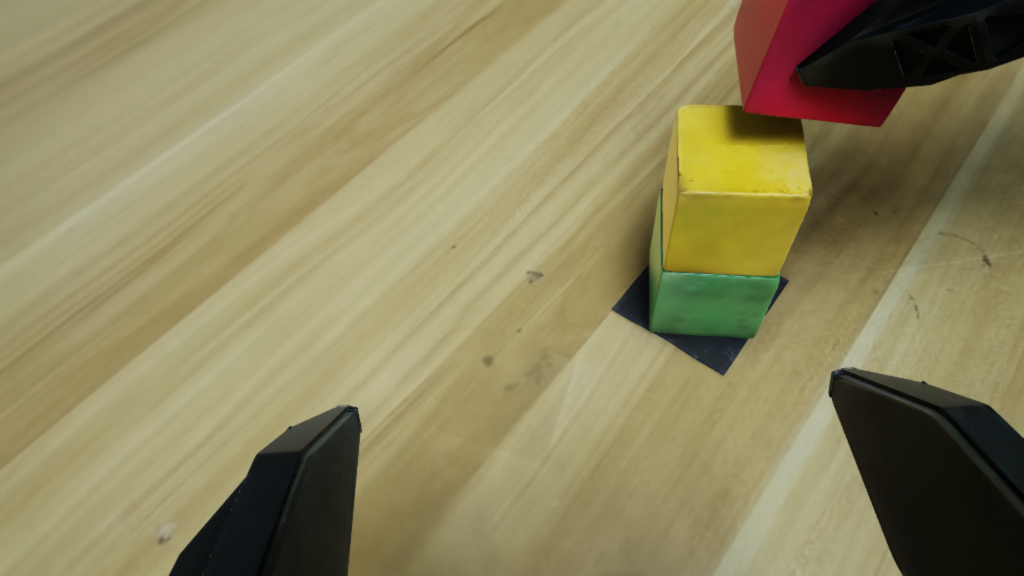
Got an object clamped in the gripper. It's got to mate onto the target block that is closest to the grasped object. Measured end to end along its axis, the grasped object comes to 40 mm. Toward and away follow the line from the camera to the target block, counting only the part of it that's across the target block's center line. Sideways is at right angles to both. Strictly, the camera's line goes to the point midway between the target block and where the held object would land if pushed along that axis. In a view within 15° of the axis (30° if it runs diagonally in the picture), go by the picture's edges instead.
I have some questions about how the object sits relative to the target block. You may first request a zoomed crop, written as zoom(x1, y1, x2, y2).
zoom(600, 0, 1010, 410)
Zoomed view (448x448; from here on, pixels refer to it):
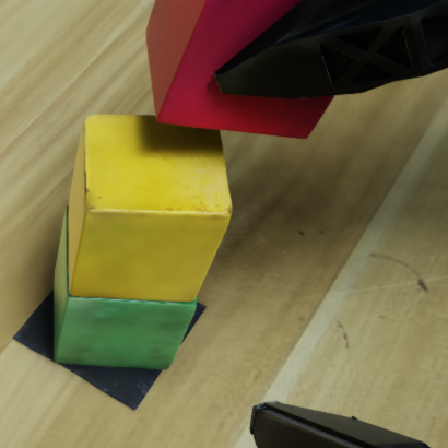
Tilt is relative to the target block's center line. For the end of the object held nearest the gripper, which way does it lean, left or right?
right
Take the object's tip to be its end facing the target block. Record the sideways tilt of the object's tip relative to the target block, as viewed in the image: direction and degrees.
Left, 6°
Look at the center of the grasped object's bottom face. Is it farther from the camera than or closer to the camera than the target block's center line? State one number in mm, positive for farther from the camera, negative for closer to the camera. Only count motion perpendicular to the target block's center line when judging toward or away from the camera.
21
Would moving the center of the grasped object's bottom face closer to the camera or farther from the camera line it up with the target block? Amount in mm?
21 mm closer
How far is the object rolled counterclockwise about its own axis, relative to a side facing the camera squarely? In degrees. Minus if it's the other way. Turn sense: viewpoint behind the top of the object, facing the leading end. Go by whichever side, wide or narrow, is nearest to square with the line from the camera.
23
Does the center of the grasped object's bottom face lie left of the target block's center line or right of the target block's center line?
Right
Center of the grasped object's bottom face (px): (220, 83)
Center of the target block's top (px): (154, 160)
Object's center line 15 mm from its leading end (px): (243, 36)
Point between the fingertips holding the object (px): (216, 36)
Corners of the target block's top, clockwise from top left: (81, 111), (217, 114), (237, 215), (86, 210)
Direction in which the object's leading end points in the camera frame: [-0.05, 0.56, 0.82]
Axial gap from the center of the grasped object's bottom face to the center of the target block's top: 13 mm
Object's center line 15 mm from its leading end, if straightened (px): (237, 35)
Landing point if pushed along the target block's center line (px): (208, 120)
